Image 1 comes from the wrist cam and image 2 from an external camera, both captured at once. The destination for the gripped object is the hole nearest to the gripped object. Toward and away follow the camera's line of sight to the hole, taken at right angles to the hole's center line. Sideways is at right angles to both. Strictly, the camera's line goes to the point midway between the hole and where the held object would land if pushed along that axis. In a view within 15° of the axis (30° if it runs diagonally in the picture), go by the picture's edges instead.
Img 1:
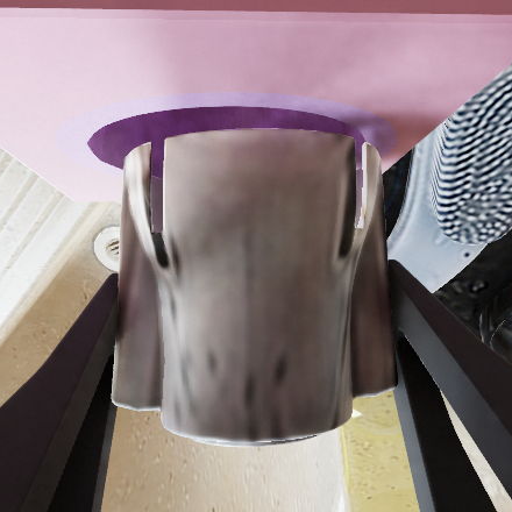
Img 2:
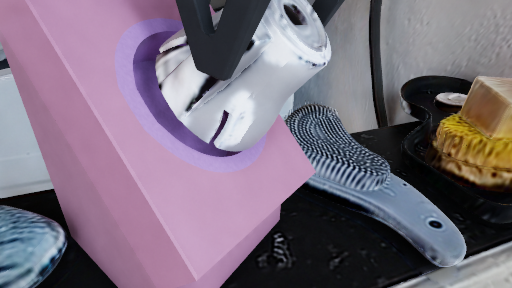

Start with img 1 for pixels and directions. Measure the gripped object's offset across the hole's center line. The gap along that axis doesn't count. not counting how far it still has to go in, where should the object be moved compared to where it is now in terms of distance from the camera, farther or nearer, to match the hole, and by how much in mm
nearer, 3 mm
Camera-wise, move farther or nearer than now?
Nearer
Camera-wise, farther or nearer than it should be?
Farther
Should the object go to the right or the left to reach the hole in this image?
The left
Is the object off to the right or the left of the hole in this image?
The right
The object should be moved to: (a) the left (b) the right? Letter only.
a
